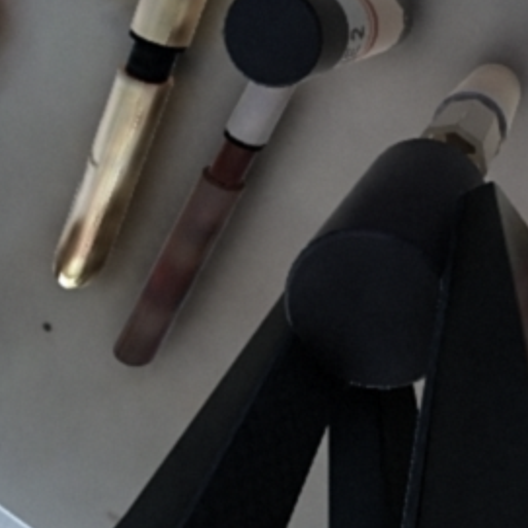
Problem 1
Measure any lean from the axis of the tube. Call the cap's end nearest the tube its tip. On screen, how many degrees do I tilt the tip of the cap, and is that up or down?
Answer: 5°, down
